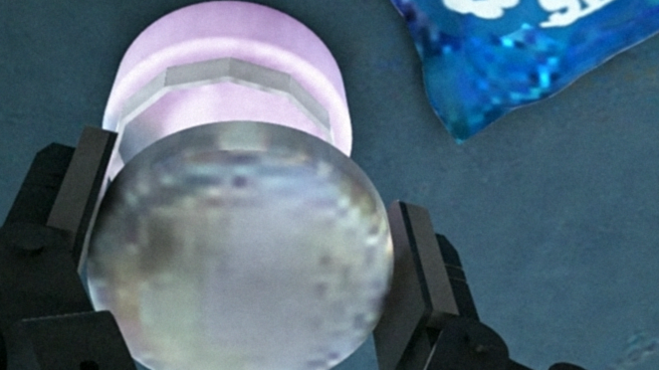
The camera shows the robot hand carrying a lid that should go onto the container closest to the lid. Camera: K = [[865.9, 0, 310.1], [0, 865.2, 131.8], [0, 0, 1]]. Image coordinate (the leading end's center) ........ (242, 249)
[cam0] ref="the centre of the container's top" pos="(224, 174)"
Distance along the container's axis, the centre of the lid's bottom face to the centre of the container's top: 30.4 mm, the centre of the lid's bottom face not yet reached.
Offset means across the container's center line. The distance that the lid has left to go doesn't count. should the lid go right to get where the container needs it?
no

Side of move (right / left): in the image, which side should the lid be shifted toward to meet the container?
Left

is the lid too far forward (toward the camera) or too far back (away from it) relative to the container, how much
too far forward, 5.6 mm

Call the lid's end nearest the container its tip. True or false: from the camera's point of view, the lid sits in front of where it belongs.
True

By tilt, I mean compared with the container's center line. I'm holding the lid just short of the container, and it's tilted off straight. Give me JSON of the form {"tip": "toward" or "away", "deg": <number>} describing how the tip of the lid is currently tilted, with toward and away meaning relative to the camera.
{"tip": "away", "deg": 7.0}

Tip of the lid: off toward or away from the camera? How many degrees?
Away, 7.0°
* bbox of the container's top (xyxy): [108, 78, 338, 256]
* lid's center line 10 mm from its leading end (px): (241, 281)
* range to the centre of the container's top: 20.4 cm
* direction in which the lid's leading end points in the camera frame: [-0.05, -0.50, 0.87]
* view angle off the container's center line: 39.6°
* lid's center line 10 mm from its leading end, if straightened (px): (241, 286)
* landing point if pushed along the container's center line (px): (245, 156)
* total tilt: 7.0°
